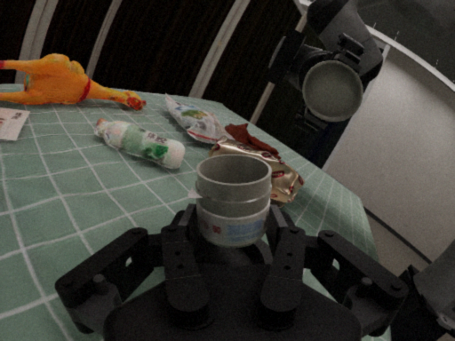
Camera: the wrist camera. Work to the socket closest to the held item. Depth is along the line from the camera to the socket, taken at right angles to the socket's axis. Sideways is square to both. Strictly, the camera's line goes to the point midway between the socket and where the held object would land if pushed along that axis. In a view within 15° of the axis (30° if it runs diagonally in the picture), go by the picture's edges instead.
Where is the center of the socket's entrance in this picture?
(236, 253)

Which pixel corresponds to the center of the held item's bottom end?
(232, 226)

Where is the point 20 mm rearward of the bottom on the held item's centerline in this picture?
(233, 203)

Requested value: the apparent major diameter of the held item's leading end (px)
65

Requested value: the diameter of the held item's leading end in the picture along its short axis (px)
41

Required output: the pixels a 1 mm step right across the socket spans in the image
1.3

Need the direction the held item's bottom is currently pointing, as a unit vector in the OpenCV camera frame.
[-0.01, 0.91, 0.41]

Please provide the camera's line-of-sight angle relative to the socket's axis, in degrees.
51

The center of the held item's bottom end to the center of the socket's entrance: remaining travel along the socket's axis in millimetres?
21.8 mm

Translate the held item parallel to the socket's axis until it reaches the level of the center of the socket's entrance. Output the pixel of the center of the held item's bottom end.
(219, 246)

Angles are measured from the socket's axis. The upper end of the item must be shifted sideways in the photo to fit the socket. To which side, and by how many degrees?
Right, 23°

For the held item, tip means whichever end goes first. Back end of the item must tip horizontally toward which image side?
Right

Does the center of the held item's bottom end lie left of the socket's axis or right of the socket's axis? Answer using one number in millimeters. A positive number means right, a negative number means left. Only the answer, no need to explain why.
-14.2
